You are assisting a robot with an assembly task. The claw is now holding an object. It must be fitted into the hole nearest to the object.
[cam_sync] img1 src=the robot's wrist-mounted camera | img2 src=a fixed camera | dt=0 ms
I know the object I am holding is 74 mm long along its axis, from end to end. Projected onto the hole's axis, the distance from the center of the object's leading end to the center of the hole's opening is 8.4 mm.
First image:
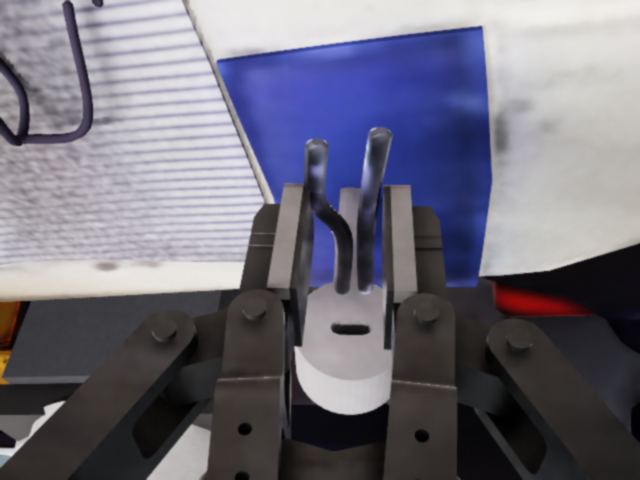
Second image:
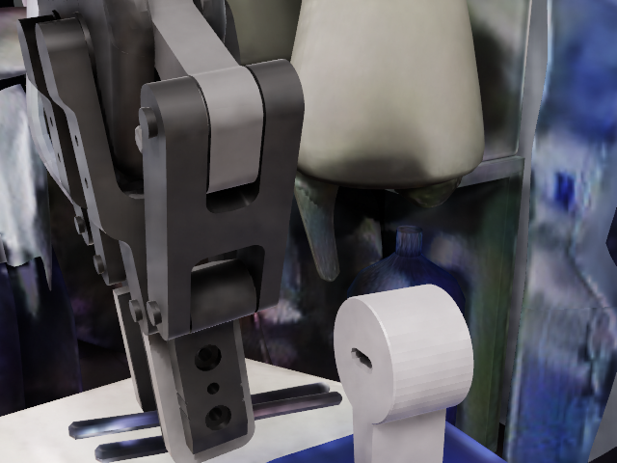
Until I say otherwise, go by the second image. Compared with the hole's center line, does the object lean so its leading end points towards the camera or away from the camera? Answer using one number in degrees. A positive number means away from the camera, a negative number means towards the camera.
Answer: 1
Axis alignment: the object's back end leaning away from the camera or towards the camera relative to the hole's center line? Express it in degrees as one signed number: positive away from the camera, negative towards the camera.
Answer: -1
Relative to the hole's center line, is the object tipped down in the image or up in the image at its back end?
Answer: up
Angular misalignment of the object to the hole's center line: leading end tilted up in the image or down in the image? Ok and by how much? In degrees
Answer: down, 2°
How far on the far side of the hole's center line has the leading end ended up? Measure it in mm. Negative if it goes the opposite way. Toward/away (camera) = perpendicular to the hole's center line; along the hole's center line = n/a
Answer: 4.3
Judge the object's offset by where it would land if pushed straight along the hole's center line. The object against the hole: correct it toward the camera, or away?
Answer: toward the camera
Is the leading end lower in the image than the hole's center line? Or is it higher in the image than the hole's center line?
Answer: lower
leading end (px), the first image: (353, 291)
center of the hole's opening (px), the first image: (351, 327)
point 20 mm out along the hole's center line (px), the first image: (353, 294)
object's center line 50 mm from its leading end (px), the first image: (359, 194)
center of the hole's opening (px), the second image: (361, 360)
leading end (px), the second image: (335, 392)
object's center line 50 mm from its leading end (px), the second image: (165, 422)
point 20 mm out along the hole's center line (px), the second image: (298, 373)
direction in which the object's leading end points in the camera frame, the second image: [0.91, -0.08, 0.41]
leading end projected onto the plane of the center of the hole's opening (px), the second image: (360, 386)
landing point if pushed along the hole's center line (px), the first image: (352, 305)
